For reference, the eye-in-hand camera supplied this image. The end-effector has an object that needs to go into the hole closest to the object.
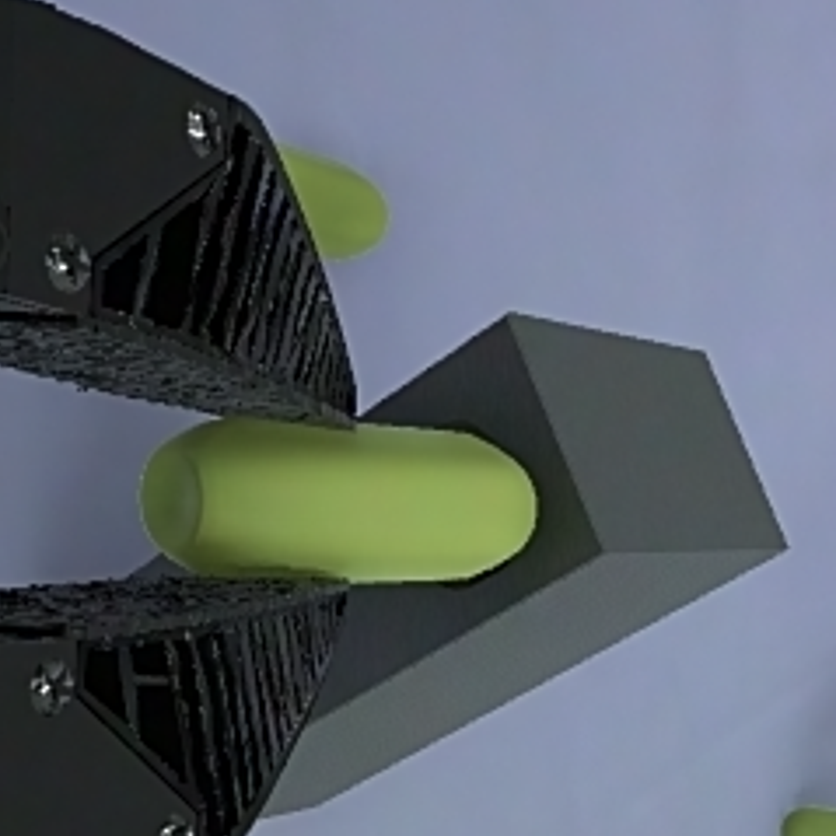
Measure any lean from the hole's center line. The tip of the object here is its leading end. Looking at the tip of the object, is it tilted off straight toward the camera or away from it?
Toward
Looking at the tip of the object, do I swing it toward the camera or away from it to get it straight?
Away
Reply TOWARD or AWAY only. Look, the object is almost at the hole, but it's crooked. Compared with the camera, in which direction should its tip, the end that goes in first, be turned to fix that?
AWAY
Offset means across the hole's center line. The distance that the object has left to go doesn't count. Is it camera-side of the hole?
Yes.
